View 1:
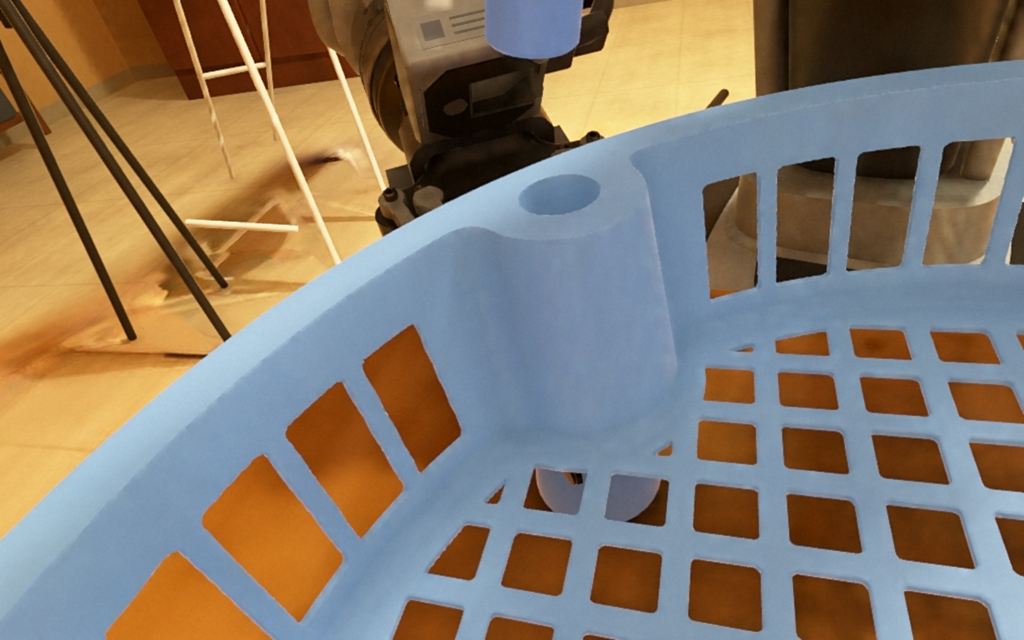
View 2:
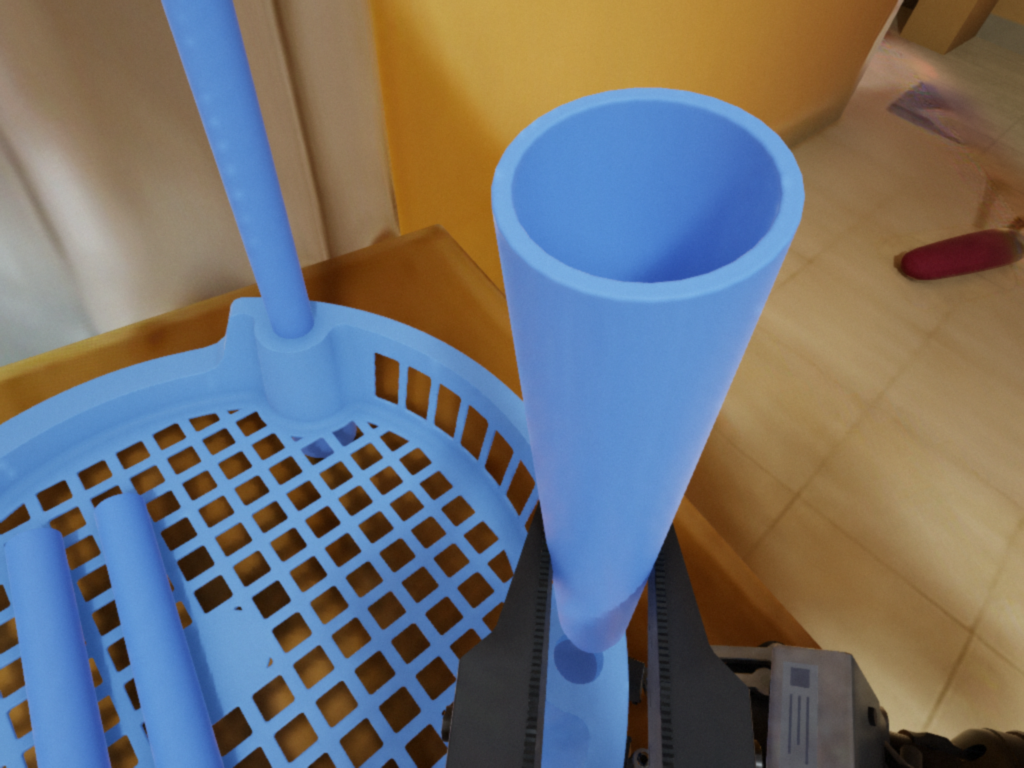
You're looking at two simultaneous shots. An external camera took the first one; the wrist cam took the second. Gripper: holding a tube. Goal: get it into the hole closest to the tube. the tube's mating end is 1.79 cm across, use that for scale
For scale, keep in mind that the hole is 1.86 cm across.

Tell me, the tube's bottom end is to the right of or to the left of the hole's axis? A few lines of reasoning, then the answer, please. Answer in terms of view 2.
Leading end at [592, 624], hole at [578, 656]
Gap along the axis ≈ 33.6 mm
Pushed straight in, it lands at [575, 650]
Its miss has a component of 3.0 px to the left
Scale that way ≈ 2.63 px/mm
Offset = 3.0 / 2.63 = 1.1 mm
Answer: Left
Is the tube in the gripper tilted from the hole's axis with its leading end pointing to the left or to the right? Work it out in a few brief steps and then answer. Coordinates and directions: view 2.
Leading end at [592, 624]
50 mm back along its center line: [595, 592]
If it were straight, that would be at [627, 569]
The difference has a component of 33.5 px to the left
At about 3.74 px/mm, that's 33.5 / 3.74 = 9.0 mm
Its back end leans asin(9.0 / 50) = 10° that way, so its leading end points to the right
Answer: Right
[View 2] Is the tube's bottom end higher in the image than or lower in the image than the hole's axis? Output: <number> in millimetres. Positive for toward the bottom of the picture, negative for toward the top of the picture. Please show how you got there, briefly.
Leading end at [592, 624], hole at [578, 656]
Gap along the axis ≈ 33.6 mm
Pushed straight in, it lands at [575, 650]
Its miss has a component of 6.3 px toward the top of the picture
Scale that way ≈ 2.85 px/mm
Offset = 6.3 / 2.85 = 2.2 mm
Answer: -2.2
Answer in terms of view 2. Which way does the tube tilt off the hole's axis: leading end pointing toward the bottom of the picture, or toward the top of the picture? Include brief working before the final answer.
Leading end at [592, 624]
50 mm back along its center line: [595, 592]
If it were straight, that would be at [627, 569]
The difference has a component of 22.6 px toward the bottom of the picture
At about 3.78 px/mm, that's 22.6 / 3.78 = 6.0 mm
Its back end leans asin(6.0 / 50) = 7° that way, so its leading end points toward the top of the picture
Answer: Up
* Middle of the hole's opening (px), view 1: [559, 193]
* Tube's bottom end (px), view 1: [531, 42]
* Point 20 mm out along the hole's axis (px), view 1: [547, 107]
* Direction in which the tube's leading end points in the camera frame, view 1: [-0.03, 0.72, 0.69]
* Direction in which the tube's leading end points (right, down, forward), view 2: [0.10, 0.51, 0.85]
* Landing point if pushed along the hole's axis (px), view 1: [554, 199]
